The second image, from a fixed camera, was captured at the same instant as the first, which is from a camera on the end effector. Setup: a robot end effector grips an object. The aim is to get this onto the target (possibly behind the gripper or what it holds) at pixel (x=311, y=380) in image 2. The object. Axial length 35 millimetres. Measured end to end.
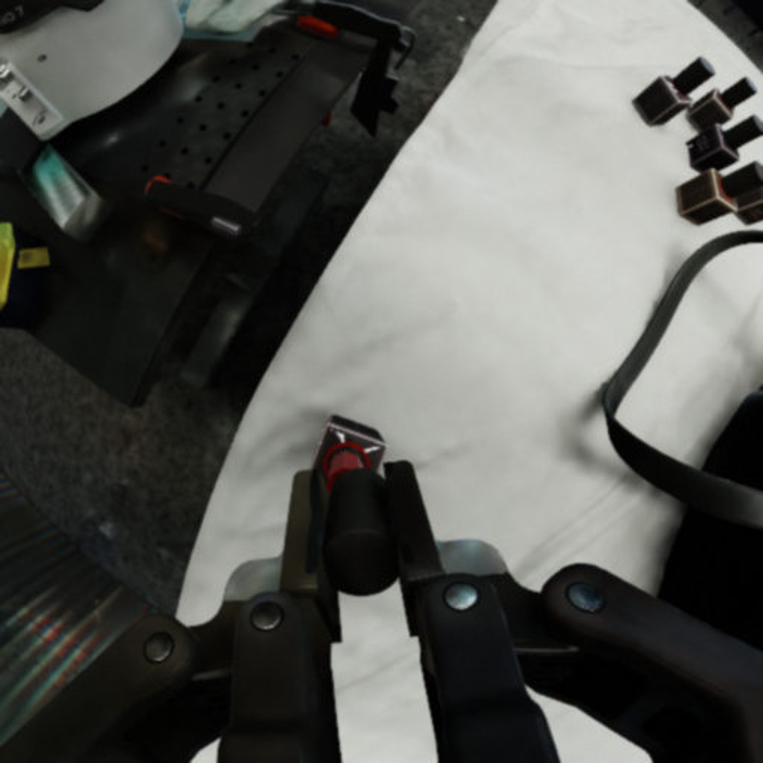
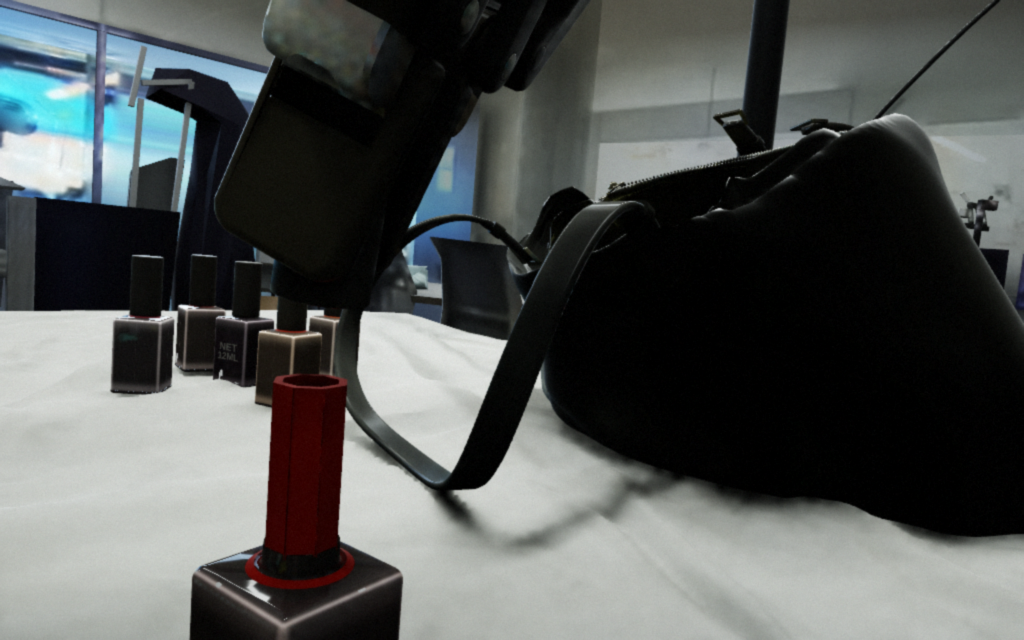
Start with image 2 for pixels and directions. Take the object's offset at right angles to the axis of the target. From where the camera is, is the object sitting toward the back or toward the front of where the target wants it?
back
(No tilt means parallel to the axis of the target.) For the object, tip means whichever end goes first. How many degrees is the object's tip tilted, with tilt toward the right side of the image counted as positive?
-5.0°
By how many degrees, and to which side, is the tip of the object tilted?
5.0° to the left
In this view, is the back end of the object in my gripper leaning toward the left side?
No
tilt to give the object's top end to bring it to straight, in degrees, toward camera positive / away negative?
-6.0°
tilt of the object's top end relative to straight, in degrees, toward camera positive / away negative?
+6.0°
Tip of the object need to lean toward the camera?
Yes
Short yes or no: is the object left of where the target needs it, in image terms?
No
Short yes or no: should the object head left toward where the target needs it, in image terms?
Yes
